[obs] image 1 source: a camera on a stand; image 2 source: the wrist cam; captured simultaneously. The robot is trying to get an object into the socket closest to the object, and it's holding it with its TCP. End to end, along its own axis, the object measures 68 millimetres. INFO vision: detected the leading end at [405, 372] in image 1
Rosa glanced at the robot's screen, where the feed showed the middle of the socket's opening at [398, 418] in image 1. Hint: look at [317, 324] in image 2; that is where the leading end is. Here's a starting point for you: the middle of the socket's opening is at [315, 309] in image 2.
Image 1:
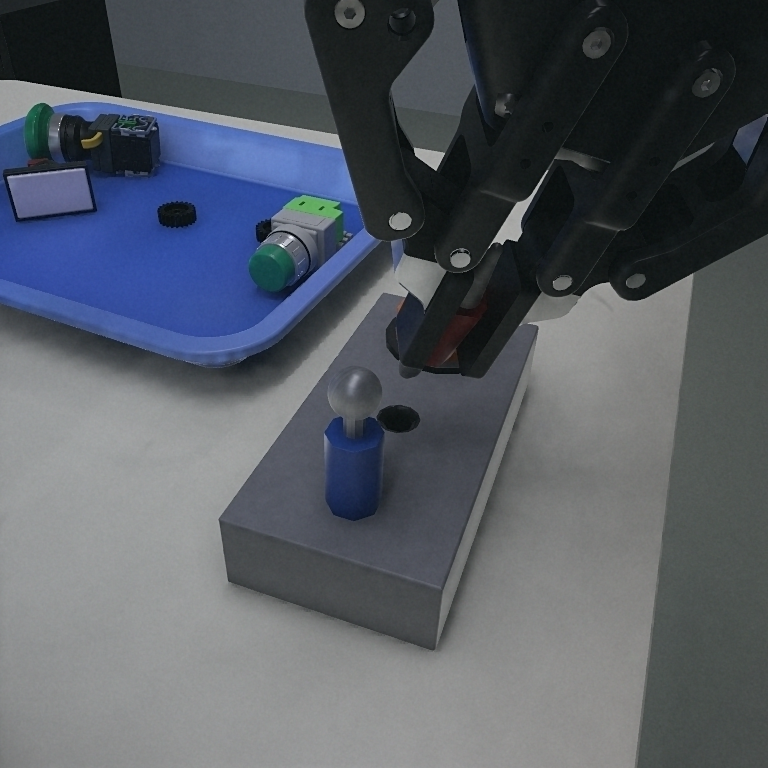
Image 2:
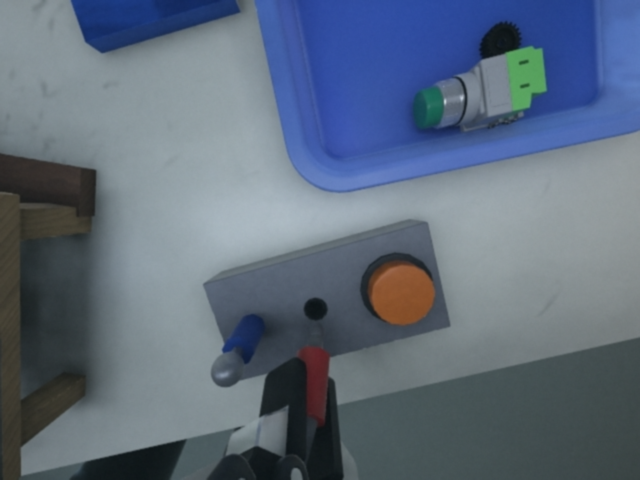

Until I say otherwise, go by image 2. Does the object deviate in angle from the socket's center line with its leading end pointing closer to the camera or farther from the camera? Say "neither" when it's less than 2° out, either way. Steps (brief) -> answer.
Leading end at [317, 324]
30 mm back along its center line: [310, 380]
If it were straight, that would be at [316, 357]
The difference has a component of 28.3 px farther from the camera
At about 2.05 px/mm, that's 28.3 / 2.05 = 13.8 mm
Its back end leans asin(13.8 / 30) = 27° that way, so its leading end points closer to the camera
Answer: Closer
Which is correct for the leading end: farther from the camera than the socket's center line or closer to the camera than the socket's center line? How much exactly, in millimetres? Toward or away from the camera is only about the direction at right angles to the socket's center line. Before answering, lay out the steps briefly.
Image 2: leading end at [317, 324], socket at [315, 309]
Image 1: leading end at [405, 372], socket at [398, 418]
Let g be the gap along the axis, d the offset away from image 2's camera, and s the offset to the right in image 2
s ≈ 1.8 mm
In image 2 it looks 8.2 mm out along the axis: 0.4 g + 0.92 d - 0.01 s = 8.2
In image 1 it looks 15.5 mm out along the axis: 0.77 g - 0.37 d + 0.53 s = 15.5
Solving: g = 19.2 mm, d = 0.6 mm
Answer: 0.6 mm farther
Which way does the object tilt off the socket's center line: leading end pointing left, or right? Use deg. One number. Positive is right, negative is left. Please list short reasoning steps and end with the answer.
Leading end at [317, 324]
30 mm back along its center line: [310, 380]
If it were straight, that would be at [316, 357]
The difference has a component of 5.6 px left
At about 2.24 px/mm, that's 5.6 / 2.24 = 2.5 mm
Its back end leans asin(2.5 / 30) = 5° that way, so its leading end points right
Answer: 5
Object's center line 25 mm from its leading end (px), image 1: [434, 332]
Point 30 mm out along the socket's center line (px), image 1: [402, 347]
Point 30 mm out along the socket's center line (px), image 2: [314, 333]
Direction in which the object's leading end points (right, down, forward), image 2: [0.11, -0.58, 0.81]
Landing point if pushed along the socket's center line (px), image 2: [318, 310]
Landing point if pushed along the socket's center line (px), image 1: [402, 416]
